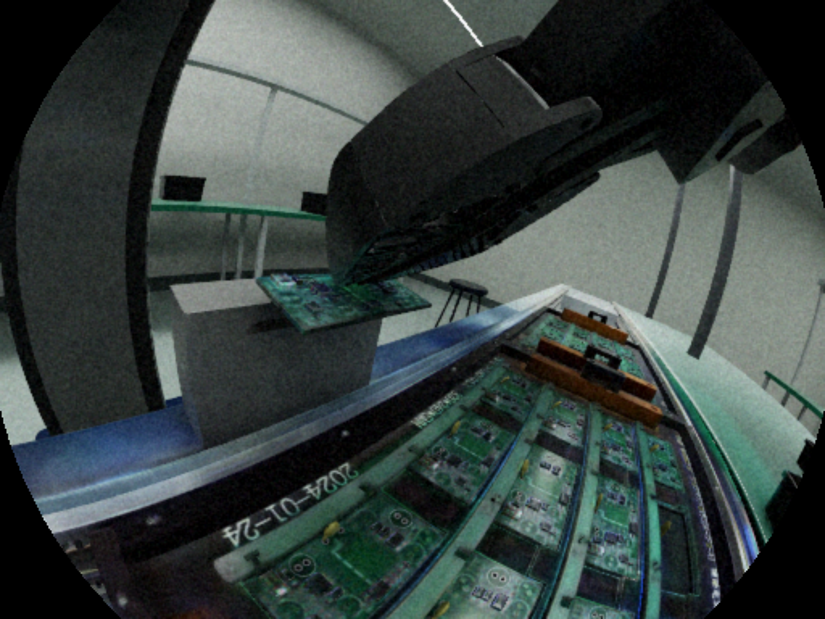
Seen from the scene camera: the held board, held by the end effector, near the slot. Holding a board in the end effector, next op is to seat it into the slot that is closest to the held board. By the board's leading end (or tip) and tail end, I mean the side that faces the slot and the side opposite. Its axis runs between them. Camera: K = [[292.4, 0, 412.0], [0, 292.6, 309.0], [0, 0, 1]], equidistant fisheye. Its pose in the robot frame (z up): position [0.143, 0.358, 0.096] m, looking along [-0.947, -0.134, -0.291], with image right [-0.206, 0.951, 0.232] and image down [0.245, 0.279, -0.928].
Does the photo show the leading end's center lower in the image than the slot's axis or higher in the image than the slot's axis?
higher

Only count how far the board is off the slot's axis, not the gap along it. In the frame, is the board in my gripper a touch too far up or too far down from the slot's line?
up

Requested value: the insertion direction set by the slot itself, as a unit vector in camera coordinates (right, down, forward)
[-0.79, -0.35, 0.50]

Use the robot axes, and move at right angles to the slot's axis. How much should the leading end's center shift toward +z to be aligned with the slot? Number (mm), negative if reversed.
-20

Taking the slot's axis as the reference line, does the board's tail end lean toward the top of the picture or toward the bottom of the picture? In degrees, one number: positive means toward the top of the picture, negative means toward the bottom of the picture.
-8.7

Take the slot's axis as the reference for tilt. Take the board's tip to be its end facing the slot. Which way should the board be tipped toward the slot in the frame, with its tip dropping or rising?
dropping

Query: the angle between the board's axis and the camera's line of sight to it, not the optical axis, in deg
46.9°

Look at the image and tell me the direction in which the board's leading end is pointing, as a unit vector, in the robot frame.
[-0.38, -0.91, 0.17]

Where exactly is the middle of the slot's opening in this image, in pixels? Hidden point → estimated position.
(318, 316)

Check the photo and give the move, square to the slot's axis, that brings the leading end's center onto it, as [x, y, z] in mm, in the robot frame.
[0.9, -0.4, -19.7]

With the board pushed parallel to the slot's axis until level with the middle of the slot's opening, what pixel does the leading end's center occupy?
(326, 271)

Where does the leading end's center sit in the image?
(329, 273)

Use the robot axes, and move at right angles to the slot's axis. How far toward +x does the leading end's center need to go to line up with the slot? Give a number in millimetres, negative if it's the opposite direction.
1

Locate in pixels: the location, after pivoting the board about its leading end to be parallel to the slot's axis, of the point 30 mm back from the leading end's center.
(384, 297)

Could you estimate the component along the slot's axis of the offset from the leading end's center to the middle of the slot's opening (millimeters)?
2 mm

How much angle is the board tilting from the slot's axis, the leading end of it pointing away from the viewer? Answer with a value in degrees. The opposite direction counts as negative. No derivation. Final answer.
-4.7

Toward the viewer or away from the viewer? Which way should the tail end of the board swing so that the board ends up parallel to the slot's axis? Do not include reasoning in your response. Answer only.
toward

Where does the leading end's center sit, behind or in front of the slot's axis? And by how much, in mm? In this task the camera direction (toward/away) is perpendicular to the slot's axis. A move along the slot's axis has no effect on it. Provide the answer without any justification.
in front, 8 mm

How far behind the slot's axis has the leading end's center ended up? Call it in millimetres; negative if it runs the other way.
-8
